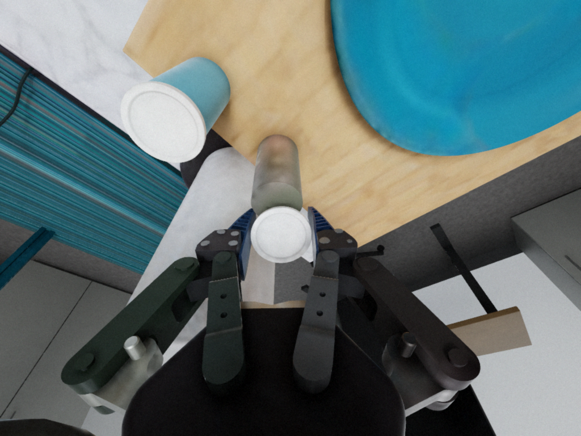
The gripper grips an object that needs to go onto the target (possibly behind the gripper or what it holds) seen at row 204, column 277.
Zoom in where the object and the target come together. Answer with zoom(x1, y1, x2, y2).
zoom(210, 150, 340, 280)
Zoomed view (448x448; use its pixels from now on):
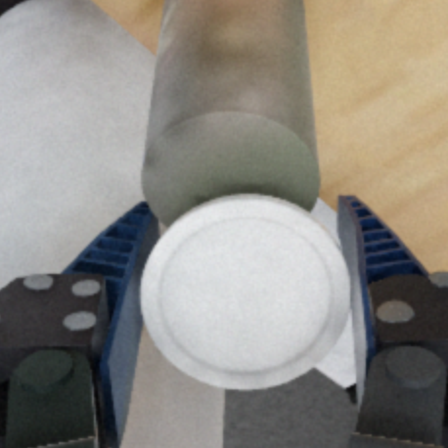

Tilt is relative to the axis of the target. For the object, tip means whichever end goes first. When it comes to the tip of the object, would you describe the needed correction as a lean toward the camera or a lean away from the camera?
Toward

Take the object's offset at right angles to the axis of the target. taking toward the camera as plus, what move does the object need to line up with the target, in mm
+10.1 mm
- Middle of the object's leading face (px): x=247, y=289
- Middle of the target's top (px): x=231, y=186
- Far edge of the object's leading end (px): x=245, y=378
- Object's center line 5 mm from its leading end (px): x=246, y=300
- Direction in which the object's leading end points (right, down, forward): [-0.02, -0.37, 0.93]
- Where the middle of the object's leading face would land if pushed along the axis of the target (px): x=246, y=221
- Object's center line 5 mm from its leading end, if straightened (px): x=247, y=308
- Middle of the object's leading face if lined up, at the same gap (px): x=230, y=254
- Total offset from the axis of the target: 10.6 mm
